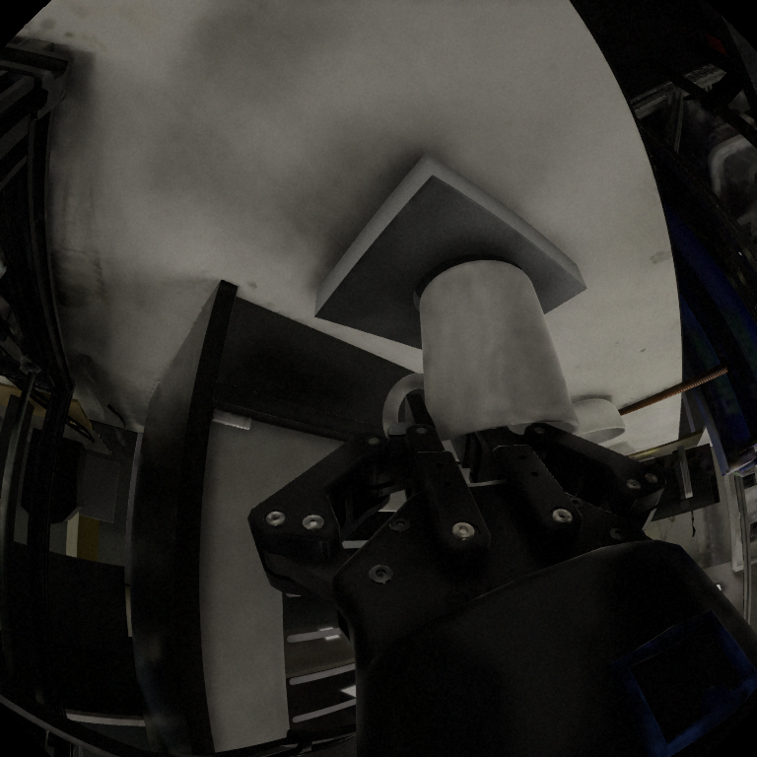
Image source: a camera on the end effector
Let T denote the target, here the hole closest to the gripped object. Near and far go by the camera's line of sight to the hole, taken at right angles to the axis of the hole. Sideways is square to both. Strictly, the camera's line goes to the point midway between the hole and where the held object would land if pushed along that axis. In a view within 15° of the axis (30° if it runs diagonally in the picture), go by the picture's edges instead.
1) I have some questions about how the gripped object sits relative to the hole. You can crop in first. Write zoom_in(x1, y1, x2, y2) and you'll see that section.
zoom_in(310, 100, 670, 460)
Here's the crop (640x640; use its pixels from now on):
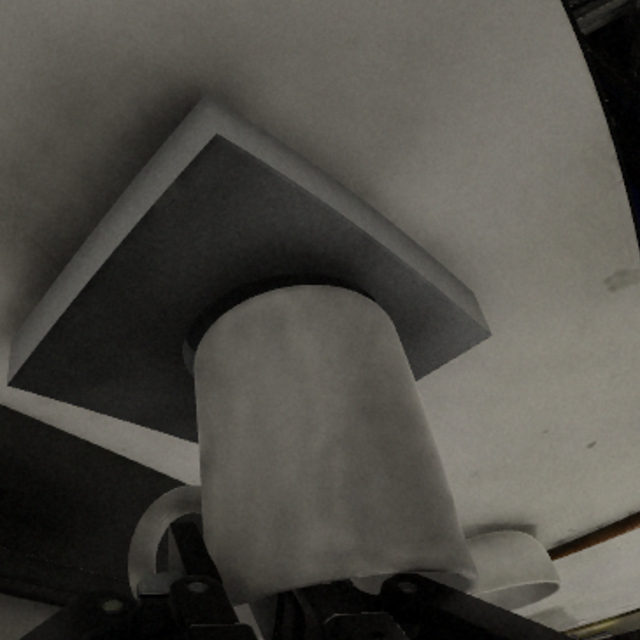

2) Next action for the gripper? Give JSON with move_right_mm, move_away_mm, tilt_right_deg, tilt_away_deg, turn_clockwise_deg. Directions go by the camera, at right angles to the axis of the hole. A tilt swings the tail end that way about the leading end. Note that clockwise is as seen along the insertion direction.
{"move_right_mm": -2.4, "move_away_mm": 7.8, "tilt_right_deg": -1, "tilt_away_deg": -1, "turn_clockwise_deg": 0}

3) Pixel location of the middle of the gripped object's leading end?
x=294, y=347

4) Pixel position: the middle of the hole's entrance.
x=286, y=346

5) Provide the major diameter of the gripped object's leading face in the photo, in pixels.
191

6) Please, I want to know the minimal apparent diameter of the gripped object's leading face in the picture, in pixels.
115

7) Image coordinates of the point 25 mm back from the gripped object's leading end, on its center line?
x=309, y=416

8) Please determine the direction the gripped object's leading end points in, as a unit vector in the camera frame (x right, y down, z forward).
[-0.03, -0.91, 0.41]

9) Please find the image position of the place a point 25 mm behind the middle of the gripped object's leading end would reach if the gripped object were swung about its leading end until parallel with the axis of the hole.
x=308, y=416

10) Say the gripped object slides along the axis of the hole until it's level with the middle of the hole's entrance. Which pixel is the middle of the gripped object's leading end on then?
x=290, y=330
